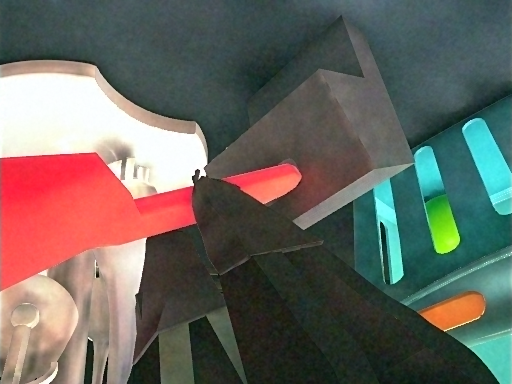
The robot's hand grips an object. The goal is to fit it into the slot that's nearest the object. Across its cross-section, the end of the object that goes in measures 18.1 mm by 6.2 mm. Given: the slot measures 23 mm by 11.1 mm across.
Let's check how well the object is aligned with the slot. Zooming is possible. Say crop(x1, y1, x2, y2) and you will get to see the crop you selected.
crop(120, 50, 390, 320)
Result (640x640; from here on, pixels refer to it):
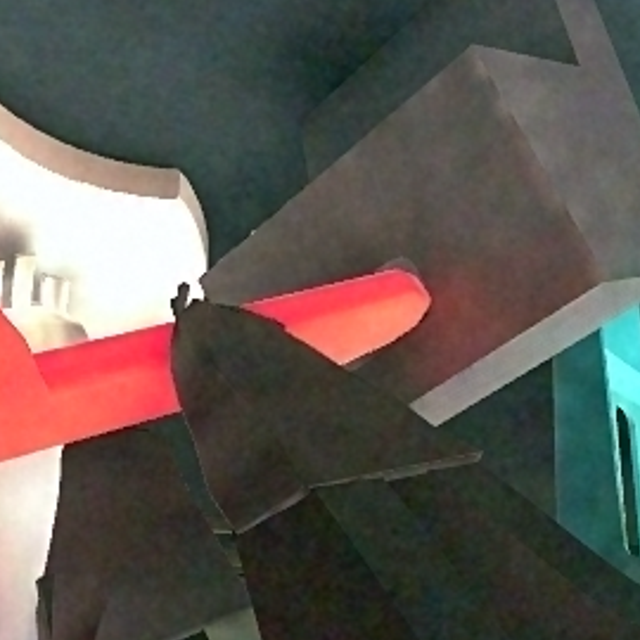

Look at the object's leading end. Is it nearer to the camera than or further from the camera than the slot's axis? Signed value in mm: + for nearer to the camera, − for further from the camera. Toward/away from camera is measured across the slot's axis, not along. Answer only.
7.7

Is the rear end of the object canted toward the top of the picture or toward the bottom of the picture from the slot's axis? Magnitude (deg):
1° down

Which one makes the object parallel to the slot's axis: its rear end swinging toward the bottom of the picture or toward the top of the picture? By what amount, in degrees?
1° up

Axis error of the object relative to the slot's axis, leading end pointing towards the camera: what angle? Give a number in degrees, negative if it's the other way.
0

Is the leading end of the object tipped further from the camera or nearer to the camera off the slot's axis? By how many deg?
0°

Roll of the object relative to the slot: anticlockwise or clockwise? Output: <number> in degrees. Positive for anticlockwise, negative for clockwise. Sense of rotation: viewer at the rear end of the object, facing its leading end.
5

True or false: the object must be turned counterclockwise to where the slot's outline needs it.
False
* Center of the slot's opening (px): (368, 317)
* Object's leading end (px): (401, 311)
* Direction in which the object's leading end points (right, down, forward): [0.60, -0.13, 0.79]
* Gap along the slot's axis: 2.2 mm
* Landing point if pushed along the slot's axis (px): (409, 310)
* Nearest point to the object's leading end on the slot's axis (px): (359, 319)
